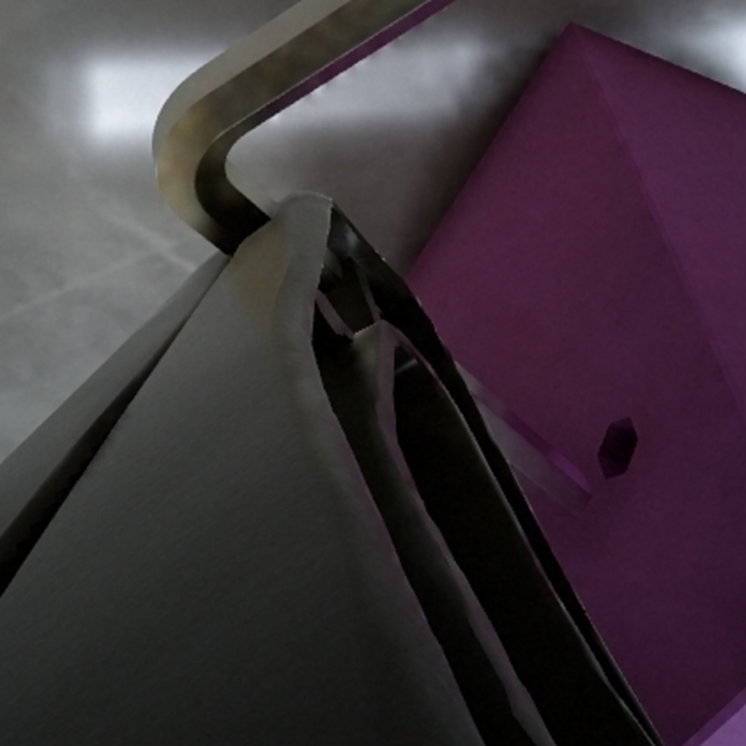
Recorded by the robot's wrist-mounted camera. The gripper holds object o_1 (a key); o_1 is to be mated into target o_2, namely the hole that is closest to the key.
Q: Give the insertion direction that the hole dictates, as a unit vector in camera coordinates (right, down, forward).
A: [0.91, 0.30, 0.28]
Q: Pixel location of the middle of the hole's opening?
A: (617, 448)
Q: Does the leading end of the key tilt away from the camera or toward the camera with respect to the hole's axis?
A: away
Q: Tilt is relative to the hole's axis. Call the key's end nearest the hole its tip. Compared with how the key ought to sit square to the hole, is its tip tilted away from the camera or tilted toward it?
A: Away from the camera
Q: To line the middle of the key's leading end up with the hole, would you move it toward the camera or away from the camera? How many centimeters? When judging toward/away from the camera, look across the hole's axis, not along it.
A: away, 0.08 cm
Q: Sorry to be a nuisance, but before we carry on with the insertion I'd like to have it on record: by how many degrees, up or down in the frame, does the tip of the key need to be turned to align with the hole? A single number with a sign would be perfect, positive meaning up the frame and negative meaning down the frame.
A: +13°
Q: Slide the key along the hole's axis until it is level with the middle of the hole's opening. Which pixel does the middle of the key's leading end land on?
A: (607, 507)
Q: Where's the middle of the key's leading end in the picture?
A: (570, 497)
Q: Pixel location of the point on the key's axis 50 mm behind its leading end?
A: (261, 225)
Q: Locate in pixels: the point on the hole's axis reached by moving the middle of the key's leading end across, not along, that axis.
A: (581, 437)
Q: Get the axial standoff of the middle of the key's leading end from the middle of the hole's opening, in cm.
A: 0.38 cm
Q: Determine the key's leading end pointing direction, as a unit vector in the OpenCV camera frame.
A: [0.53, 0.48, 0.70]
